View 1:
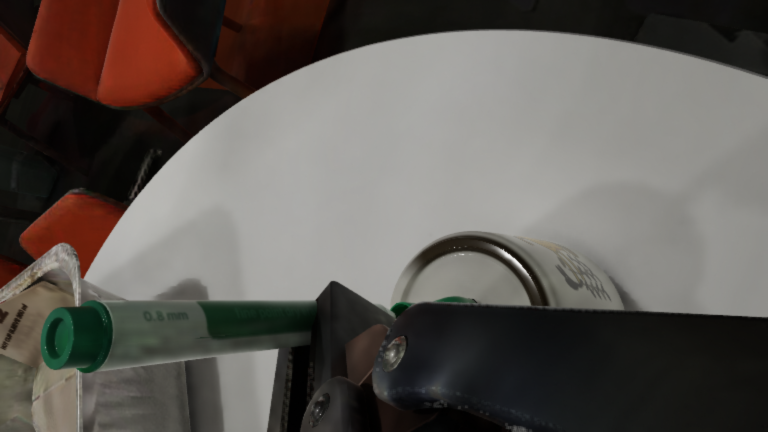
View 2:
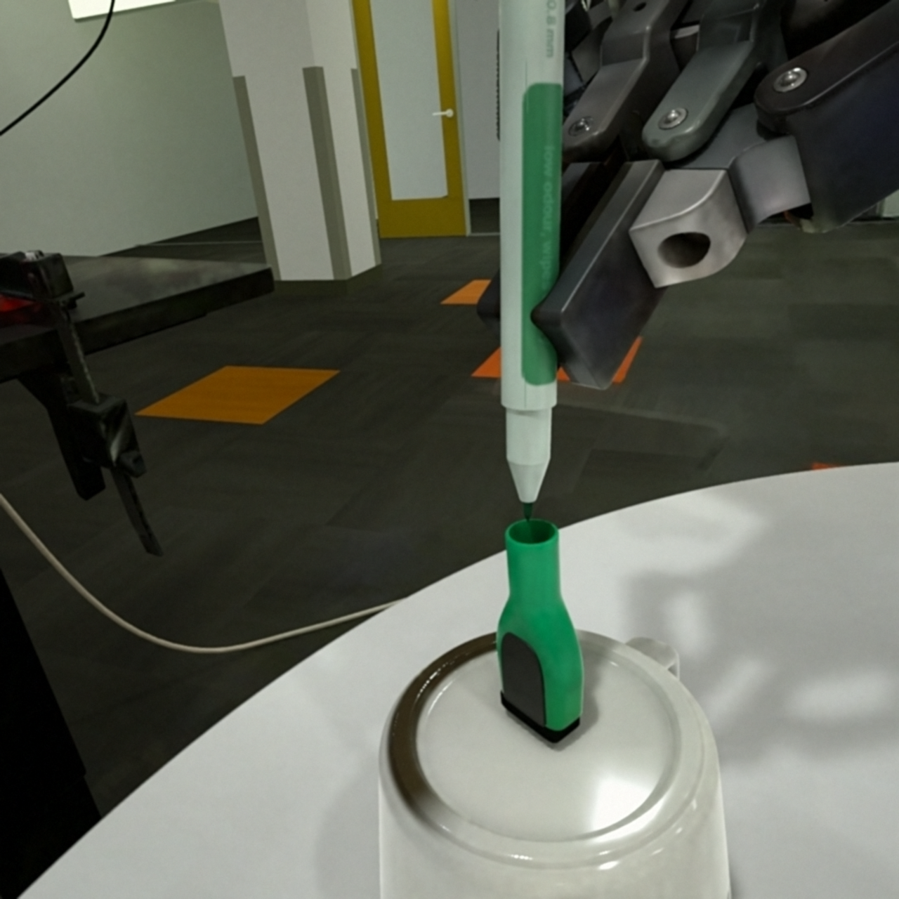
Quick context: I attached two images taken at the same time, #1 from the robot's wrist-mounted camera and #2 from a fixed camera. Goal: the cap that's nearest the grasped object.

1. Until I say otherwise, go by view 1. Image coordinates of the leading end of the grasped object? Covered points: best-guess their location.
(399, 316)

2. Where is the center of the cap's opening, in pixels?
(401, 318)

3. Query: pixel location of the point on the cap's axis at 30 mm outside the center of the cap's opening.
(340, 315)

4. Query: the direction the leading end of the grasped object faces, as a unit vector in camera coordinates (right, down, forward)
[0.50, 0.14, 0.85]

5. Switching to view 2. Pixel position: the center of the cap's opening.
(531, 531)

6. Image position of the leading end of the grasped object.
(527, 522)

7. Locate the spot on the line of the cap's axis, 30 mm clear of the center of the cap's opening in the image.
(524, 391)

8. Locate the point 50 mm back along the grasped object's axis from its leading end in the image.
(529, 267)

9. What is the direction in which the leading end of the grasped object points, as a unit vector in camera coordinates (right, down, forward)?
[0.03, 0.94, 0.34]

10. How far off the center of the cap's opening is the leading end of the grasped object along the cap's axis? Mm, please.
2 mm

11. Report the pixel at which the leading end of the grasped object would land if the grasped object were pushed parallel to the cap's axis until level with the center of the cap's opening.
(528, 530)

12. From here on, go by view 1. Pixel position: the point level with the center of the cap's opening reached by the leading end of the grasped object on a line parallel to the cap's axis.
(402, 316)

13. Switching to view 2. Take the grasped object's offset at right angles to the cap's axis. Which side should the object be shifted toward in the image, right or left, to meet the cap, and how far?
Right, 1 mm

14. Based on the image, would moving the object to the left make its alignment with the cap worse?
Yes

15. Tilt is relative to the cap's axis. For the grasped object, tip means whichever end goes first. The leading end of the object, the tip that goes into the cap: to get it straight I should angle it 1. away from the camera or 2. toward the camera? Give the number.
1

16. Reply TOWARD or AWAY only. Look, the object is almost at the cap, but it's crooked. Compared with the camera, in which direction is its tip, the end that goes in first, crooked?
TOWARD

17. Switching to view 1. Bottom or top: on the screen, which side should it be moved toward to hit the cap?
bottom

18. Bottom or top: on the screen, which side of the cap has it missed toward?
top

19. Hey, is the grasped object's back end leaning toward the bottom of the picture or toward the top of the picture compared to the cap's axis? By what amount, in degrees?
down, 3.3 degrees

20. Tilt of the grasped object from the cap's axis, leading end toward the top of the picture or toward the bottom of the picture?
up
